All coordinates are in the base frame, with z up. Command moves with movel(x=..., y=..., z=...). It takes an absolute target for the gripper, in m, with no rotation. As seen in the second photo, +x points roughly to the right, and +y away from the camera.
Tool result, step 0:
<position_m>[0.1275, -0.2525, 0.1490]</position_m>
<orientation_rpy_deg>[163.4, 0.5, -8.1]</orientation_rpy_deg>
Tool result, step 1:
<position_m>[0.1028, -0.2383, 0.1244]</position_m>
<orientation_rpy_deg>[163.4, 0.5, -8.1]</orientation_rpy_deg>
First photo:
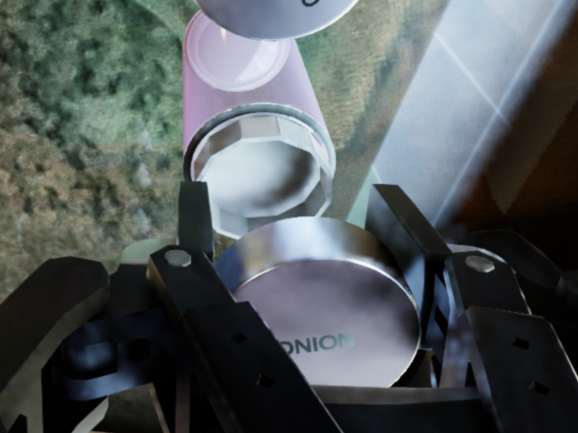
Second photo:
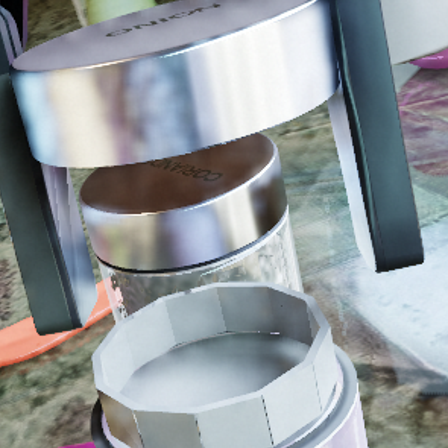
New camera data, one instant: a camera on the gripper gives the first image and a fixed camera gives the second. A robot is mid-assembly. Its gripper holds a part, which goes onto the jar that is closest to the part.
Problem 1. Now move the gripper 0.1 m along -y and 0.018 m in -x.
movel(x=0.0848, y=-0.3383, z=0.1244)
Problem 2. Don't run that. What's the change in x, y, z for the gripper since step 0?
[-0.0247, 0.0142, -0.0246]
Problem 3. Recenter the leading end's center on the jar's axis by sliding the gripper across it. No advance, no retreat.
movel(x=0.0984, y=-0.2389, z=0.1244)
